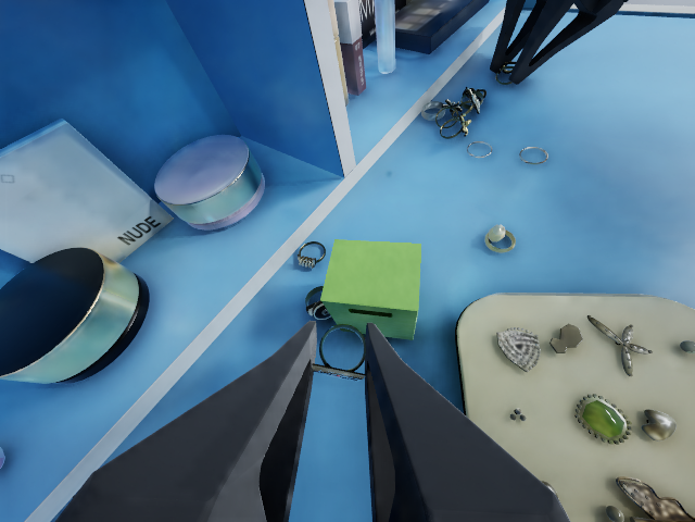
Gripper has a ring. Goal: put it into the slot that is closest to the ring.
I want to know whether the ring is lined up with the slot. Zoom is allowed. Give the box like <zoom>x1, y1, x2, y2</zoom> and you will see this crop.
<zoom>310, 290, 450, 430</zoom>
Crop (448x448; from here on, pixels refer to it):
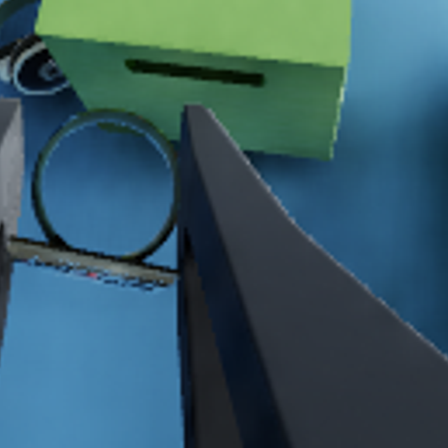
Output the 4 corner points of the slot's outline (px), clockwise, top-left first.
(121, 58), (265, 74), (266, 87), (128, 71)
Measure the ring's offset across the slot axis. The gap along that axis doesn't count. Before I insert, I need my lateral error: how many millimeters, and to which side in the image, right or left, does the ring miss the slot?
9.2 mm, left
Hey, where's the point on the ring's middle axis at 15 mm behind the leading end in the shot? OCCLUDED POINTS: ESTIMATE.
(100, 227)
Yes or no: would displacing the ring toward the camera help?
No
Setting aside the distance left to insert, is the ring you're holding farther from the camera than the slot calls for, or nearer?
Nearer
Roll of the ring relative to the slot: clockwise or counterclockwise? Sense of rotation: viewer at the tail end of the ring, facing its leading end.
clockwise
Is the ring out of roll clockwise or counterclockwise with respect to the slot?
clockwise
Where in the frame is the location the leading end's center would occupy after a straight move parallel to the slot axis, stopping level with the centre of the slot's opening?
(132, 47)
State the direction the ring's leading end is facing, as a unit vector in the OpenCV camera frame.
[0.18, -0.86, 0.48]
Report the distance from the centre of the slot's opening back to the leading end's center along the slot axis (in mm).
9.1
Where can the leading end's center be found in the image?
(121, 111)
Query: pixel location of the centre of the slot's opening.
(194, 72)
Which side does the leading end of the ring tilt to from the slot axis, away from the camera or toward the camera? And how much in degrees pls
0 deg
